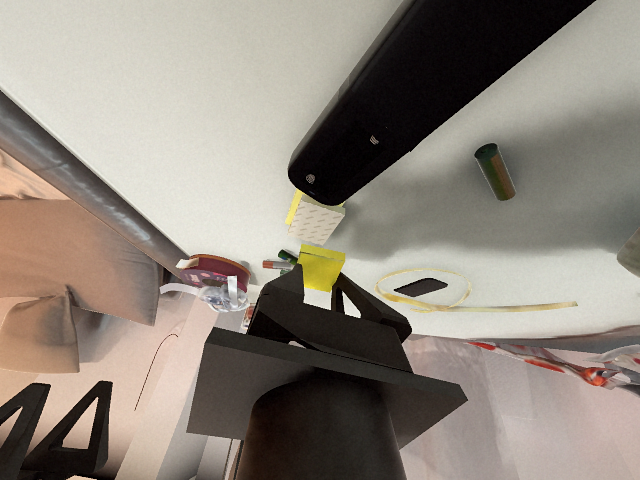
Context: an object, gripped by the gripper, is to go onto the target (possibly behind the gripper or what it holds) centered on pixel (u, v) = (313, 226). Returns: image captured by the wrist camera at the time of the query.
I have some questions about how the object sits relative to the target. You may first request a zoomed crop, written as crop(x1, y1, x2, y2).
crop(250, 160, 390, 300)
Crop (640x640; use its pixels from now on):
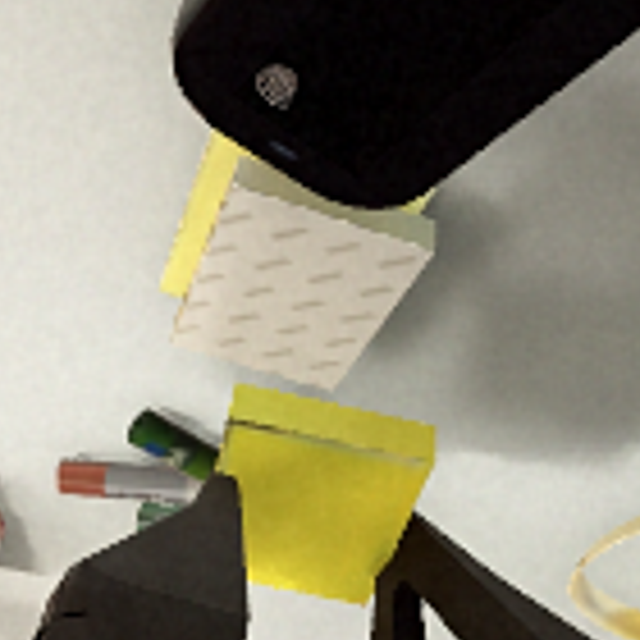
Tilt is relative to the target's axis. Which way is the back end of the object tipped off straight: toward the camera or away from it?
The back end is tipped toward the camera.
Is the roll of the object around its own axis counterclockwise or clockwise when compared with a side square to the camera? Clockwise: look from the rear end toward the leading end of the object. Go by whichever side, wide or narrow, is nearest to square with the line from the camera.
Clockwise
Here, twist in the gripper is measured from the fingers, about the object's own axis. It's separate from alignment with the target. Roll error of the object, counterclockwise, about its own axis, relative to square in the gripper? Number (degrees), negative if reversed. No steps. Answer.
9
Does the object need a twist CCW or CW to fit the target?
It needs a 9° twist CW.
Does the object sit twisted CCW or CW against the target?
It sits twisted 9° CCW.
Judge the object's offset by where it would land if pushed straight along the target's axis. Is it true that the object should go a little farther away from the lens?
No
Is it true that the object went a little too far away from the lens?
Yes
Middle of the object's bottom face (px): (309, 485)
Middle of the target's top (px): (289, 302)
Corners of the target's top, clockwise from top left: (232, 183), (433, 250), (332, 391), (169, 345)
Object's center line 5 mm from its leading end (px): (306, 507)
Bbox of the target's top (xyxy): [169, 183, 433, 391]
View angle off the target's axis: 52°
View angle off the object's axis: 52°
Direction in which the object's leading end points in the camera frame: [0.10, -0.69, 0.71]
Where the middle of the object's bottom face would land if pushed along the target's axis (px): (323, 370)
